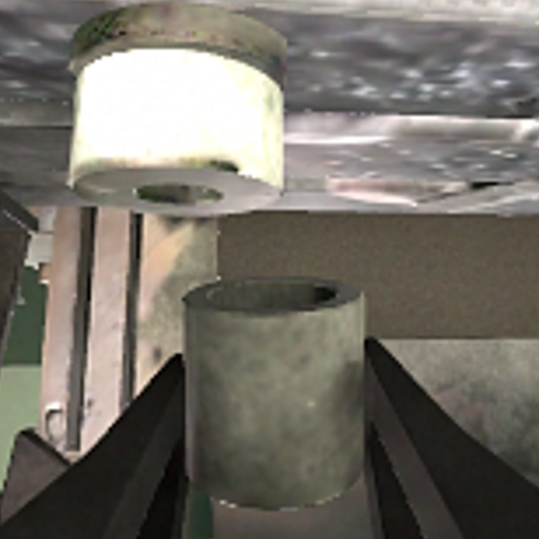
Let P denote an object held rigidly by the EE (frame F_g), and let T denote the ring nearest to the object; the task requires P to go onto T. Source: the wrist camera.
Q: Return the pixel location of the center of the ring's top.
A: (178, 195)
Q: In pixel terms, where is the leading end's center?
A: (273, 292)
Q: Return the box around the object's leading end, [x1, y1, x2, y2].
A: [182, 275, 364, 314]
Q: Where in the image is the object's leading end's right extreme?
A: (362, 289)
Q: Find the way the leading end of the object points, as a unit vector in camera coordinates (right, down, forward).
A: [-0.01, -1.00, -0.07]
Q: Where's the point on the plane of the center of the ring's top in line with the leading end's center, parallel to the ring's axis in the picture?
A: (273, 195)
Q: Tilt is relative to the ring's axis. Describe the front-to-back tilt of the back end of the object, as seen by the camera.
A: Leaning away from the camera
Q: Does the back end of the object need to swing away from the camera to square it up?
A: No
